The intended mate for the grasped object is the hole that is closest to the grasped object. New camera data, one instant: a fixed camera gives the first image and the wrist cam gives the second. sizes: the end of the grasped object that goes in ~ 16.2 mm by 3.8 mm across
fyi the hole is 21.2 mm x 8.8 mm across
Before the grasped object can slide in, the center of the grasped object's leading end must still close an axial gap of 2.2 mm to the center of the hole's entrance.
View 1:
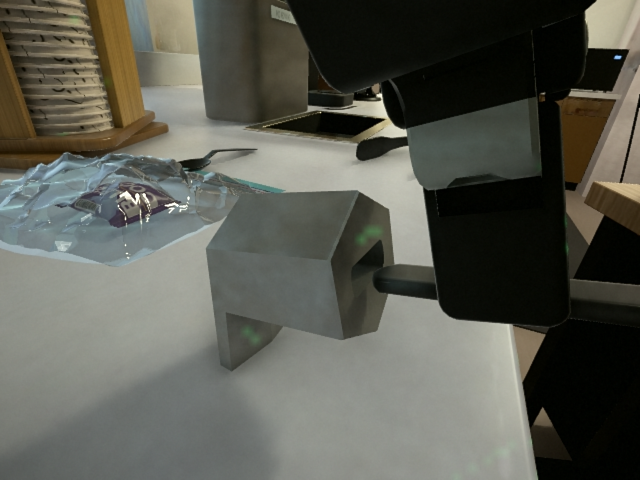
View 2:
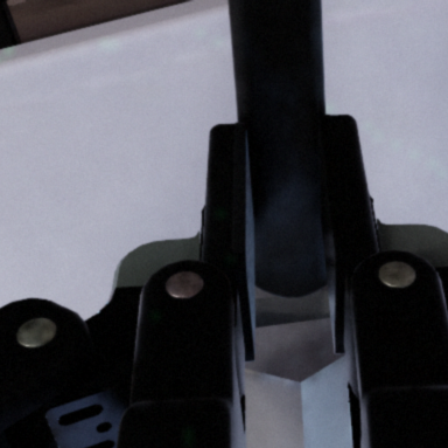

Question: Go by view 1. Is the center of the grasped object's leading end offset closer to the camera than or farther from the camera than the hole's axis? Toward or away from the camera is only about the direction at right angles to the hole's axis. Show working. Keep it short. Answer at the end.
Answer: View 1: leading end at [374, 275], hole at [369, 266]
View 2: leading end at [291, 295], hole at [284, 309]
Let g be the gap along the axis, d the offset away from view 1's camera, and s the offset downward in view 1
s ≈ 2.1 mm
In view 1 it looks 1.7 mm out along the axis: 0.91 g + 0.4 d - 0.01 s = 1.7
In view 2 it looks 1.6 mm across the axis (right is positive): -0.91 d + 0.41 s = 1.6
Solving: g = 2.2 mm, d = -0.8 mm
So: Closer

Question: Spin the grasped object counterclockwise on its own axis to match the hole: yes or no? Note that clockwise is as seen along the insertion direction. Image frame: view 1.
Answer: Yes

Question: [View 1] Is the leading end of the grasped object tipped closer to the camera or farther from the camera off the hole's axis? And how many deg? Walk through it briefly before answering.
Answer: If it were straight, the grasped object would be seen about 67° from end-on
It's seen about 67° from end-on
Its back end leans 67 - 67 = 0°
So: 0 degrees
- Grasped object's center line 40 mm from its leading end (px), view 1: [561, 296]
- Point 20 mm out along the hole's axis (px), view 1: [446, 274]
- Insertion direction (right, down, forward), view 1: [-0.84, -0.05, 0.54]
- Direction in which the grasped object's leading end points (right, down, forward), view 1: [-0.84, -0.04, 0.54]
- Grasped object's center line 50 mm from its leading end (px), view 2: [279, 61]
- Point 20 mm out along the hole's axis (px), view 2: [279, 228]
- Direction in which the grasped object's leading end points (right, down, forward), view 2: [0.02, 0.78, 0.63]
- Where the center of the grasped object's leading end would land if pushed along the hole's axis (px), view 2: [292, 303]
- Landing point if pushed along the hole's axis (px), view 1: [367, 274]
